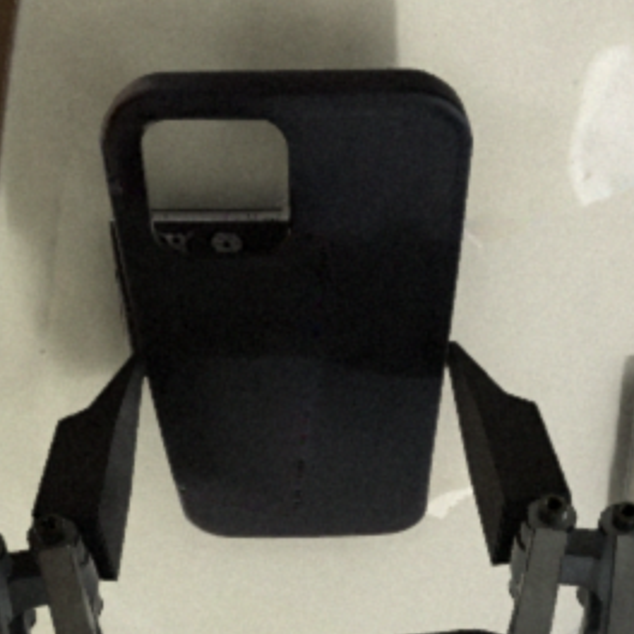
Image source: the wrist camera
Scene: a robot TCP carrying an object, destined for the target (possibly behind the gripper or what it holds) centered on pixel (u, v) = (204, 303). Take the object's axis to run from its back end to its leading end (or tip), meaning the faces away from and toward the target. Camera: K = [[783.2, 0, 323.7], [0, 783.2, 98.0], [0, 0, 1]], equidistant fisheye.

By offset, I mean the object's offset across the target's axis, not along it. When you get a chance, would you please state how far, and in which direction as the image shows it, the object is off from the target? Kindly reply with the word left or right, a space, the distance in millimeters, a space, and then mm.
right 26.1 mm
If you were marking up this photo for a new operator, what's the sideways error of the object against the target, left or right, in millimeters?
Right, 26.1 mm
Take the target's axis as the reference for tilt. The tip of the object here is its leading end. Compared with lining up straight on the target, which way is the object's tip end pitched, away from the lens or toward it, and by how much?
Toward the lens, 14°
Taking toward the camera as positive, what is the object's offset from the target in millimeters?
6.5 mm
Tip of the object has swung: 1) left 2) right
1
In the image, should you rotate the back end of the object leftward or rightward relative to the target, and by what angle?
Leftward, 7°
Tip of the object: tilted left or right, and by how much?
Left by 7°
